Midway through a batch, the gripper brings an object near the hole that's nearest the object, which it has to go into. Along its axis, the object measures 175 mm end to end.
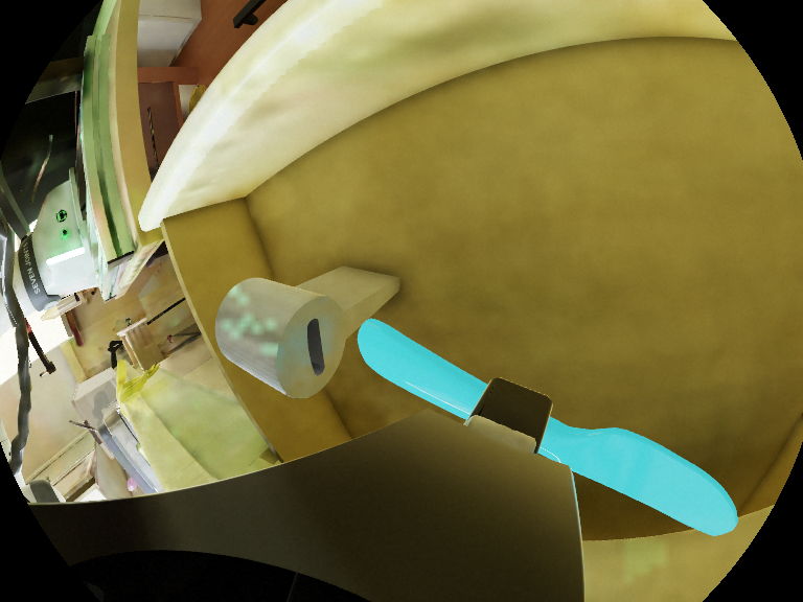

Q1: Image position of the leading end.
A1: (360, 337)
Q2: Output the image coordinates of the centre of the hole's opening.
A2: (315, 349)
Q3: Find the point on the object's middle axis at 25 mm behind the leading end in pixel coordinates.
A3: (402, 362)
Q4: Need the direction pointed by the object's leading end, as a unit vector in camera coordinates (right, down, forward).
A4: [-0.74, -0.32, 0.59]
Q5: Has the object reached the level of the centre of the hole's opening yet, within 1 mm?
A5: No
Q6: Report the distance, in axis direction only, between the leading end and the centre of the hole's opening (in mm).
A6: 11.9
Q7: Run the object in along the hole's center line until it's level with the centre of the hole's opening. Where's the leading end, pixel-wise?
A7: (339, 330)
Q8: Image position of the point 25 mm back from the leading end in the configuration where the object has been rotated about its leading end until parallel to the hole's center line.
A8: (411, 353)
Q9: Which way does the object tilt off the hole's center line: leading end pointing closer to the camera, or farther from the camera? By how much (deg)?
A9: 12 deg farther
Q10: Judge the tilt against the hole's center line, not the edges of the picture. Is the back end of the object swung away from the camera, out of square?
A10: No
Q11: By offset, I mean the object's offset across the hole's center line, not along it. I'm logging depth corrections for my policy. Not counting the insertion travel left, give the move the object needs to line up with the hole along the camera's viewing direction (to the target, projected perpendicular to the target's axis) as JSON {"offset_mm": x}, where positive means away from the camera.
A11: {"offset_mm": -13.2}
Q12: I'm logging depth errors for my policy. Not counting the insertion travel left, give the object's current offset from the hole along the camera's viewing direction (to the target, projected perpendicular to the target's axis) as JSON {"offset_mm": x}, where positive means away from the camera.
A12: {"offset_mm": 13.2}
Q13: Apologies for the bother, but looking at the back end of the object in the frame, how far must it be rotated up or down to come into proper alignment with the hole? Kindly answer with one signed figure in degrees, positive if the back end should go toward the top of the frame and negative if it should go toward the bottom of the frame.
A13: +11°
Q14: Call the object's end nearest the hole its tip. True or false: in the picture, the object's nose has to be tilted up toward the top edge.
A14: False
